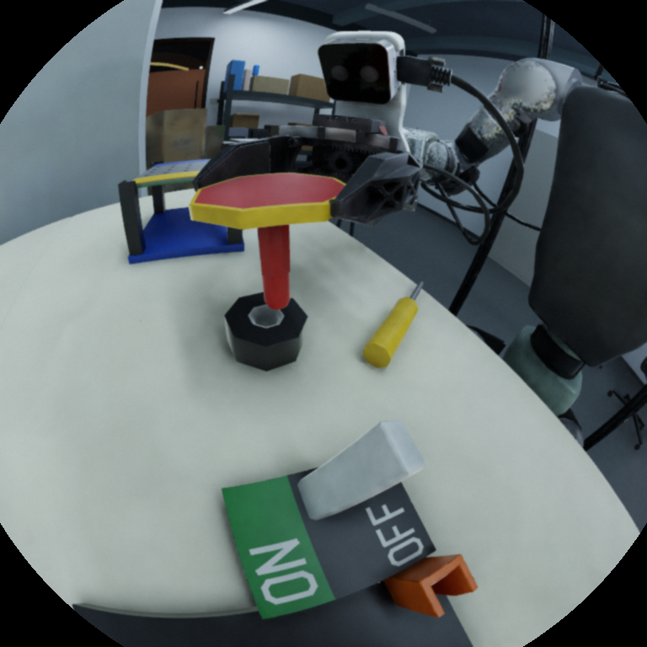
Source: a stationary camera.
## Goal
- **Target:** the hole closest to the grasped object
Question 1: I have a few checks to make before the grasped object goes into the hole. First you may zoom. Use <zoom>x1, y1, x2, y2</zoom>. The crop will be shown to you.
<zoom>200, 220, 390, 410</zoom>
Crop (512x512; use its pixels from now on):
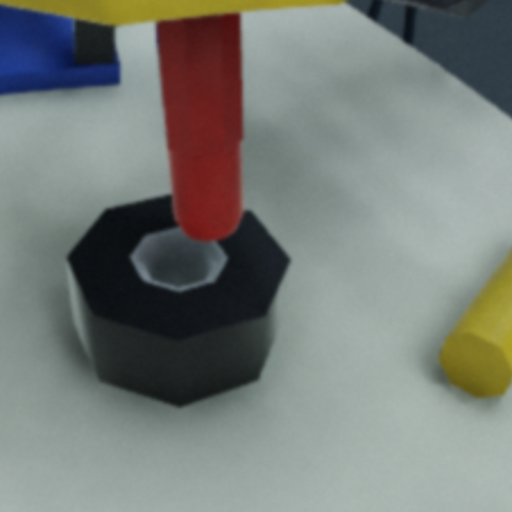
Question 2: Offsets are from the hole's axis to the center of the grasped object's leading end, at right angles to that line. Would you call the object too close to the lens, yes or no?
Yes
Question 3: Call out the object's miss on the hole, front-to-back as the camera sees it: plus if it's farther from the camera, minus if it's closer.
-6 mm
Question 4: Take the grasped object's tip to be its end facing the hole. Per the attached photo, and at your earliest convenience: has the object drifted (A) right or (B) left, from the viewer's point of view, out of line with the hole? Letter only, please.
A
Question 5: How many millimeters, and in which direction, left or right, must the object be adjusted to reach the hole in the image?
6 mm, left
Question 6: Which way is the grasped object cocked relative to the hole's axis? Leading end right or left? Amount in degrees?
Right, 6°
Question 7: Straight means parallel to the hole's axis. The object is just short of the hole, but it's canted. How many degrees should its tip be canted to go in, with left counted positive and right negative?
+6°
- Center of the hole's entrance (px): (178, 257)
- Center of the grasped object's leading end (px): (209, 224)
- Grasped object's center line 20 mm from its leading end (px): (203, 132)
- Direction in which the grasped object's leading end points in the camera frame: [-0.05, 0.74, 0.67]
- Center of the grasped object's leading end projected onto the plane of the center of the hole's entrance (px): (206, 279)
